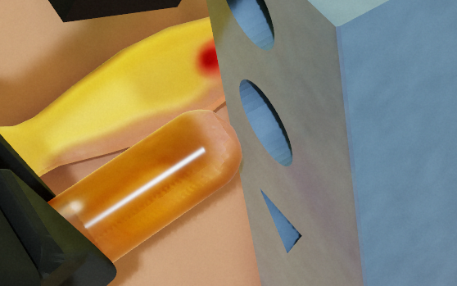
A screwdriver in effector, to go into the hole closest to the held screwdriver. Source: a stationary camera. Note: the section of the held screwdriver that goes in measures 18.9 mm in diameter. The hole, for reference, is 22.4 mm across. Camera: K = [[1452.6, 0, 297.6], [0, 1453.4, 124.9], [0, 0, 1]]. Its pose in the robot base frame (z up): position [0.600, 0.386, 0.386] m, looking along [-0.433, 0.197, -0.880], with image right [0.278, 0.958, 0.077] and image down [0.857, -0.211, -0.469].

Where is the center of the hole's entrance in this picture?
(265, 123)
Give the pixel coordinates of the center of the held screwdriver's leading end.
(233, 128)
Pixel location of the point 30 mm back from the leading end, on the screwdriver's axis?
(123, 203)
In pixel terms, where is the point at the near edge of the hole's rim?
(279, 116)
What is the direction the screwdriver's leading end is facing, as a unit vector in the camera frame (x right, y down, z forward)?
[0.83, -0.56, 0.07]
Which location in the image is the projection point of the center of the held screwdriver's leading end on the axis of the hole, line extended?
(237, 138)
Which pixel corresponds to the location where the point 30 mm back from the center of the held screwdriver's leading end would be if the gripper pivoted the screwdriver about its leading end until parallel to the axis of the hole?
(118, 191)
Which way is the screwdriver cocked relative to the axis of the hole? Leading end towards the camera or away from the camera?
towards
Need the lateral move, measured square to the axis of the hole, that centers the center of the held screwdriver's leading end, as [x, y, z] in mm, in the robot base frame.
[1.5, 0.5, -2.3]
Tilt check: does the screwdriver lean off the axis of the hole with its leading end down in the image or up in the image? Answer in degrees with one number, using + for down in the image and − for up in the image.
-6
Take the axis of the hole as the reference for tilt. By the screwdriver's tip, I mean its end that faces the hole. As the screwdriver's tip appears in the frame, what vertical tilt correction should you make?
Tip tilted down
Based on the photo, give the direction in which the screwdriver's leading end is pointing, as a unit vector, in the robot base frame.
[-0.28, 0.92, 0.27]
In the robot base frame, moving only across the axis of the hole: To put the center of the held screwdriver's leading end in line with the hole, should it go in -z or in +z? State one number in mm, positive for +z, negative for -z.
-2.3
